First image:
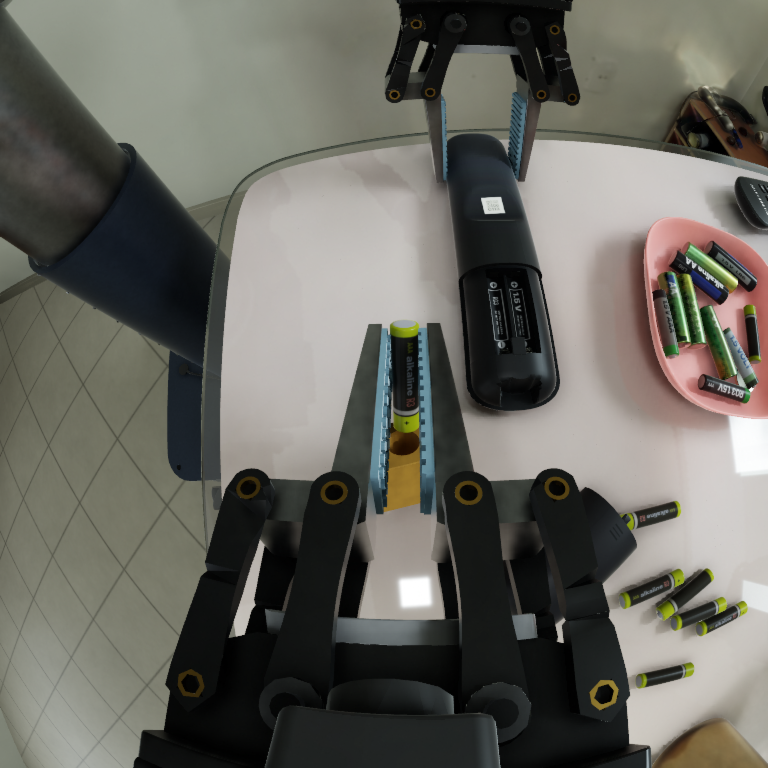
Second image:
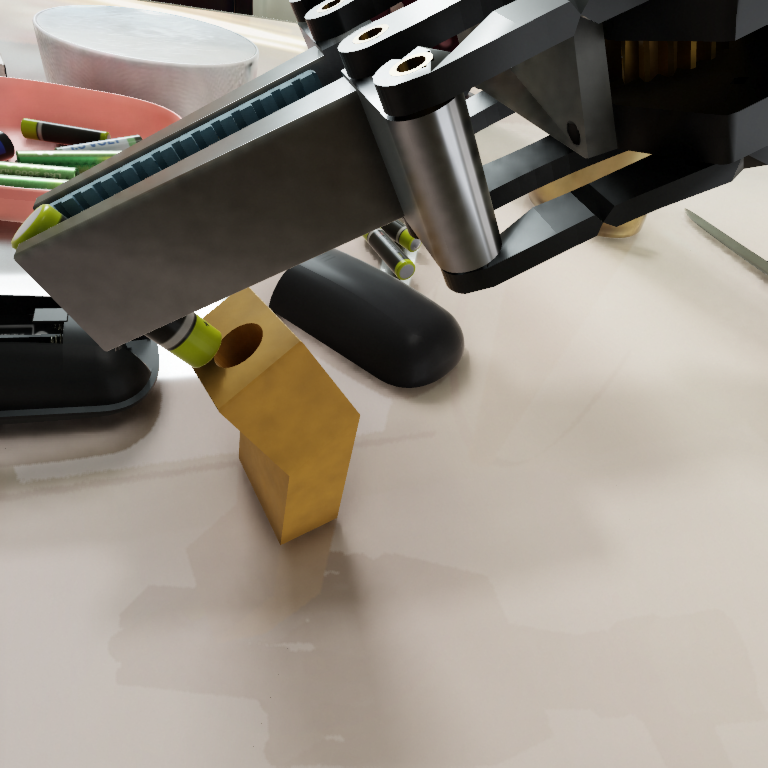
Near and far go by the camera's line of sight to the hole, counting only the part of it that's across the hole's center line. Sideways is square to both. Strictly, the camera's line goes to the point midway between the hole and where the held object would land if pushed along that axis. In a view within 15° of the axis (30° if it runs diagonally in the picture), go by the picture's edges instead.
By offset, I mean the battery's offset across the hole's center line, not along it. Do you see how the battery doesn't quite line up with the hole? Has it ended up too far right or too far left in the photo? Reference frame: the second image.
It's ended up too far left.
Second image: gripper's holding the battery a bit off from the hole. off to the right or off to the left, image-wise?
to the left
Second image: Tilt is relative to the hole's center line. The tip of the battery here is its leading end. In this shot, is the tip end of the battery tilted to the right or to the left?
It's tilted to the right.
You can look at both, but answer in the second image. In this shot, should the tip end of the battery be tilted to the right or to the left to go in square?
It should be tilted to the left.
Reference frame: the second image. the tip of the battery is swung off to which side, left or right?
right
